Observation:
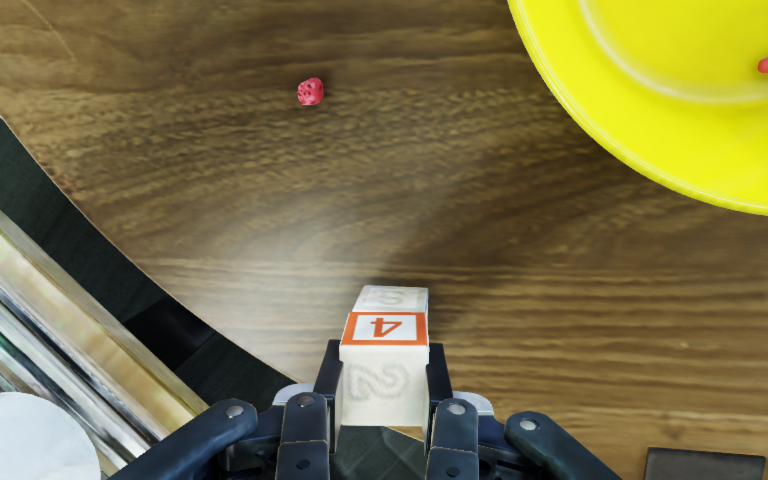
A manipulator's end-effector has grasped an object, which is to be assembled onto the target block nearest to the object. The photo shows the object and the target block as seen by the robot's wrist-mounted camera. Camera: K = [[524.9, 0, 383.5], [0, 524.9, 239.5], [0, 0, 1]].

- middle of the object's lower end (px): (387, 347)
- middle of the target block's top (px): (387, 345)
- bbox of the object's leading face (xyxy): [348, 309, 426, 384]
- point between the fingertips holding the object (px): (385, 365)
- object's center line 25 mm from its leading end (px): (384, 379)
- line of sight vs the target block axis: 25°
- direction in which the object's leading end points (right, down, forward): [0.04, -0.24, 0.97]
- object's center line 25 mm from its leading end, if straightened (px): (378, 378)
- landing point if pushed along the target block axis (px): (387, 345)
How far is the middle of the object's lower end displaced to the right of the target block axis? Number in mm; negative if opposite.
0.0
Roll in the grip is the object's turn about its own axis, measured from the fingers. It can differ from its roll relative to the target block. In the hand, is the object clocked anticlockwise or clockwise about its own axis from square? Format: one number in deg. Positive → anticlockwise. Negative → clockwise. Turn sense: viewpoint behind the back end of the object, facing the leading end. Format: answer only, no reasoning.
2
